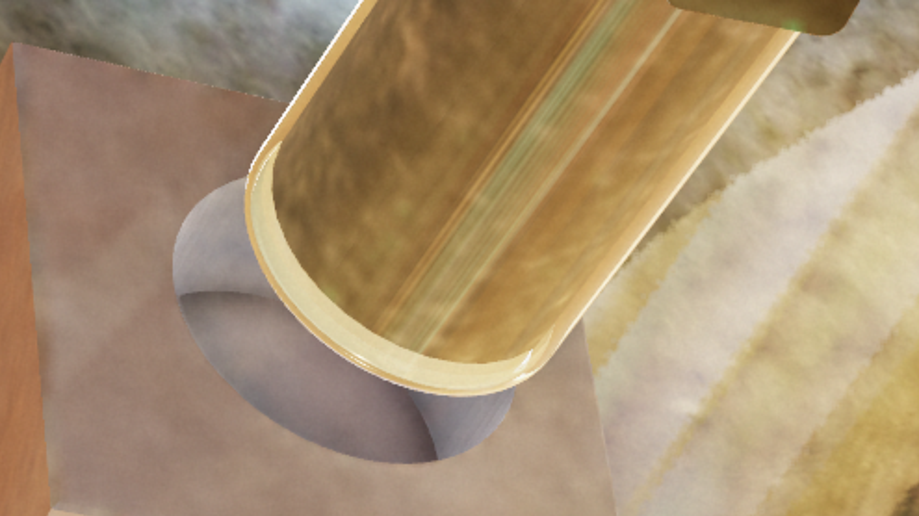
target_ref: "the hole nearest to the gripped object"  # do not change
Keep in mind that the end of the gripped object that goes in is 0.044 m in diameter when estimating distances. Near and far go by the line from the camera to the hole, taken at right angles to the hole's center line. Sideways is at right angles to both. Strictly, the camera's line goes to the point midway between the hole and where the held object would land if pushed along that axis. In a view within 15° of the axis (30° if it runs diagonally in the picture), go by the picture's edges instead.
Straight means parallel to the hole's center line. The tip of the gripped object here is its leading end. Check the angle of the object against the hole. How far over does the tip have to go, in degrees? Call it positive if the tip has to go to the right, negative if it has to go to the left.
+3°
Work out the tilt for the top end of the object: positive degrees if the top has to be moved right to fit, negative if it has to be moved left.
-3°
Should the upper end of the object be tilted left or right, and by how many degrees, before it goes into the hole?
Left, 3 degrees
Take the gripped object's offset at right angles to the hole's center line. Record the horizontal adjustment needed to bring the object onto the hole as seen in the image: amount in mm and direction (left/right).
1.9 mm left
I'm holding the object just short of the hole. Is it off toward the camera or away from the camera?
It's off away from the camera.
